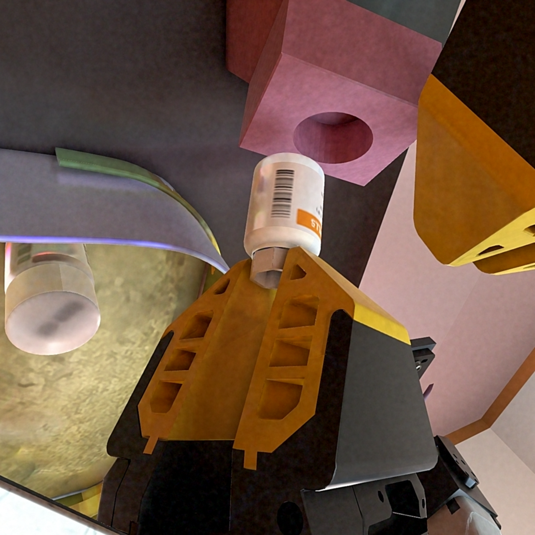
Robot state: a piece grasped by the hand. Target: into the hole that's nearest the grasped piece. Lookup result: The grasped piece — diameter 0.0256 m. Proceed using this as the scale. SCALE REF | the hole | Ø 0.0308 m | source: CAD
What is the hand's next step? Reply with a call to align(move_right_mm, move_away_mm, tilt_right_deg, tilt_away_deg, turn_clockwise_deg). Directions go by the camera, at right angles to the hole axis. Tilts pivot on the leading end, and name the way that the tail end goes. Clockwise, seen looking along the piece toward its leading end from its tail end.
align(14.8, 4.6, -1, 4, 0)
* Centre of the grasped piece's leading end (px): (289, 174)
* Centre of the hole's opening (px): (332, 140)
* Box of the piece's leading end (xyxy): [254, 150, 324, 194]
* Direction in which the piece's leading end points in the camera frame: [0.11, -0.91, 0.41]
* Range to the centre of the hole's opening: 16.8 cm
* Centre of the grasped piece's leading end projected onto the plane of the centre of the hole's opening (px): (294, 129)
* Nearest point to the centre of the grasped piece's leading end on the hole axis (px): (328, 184)
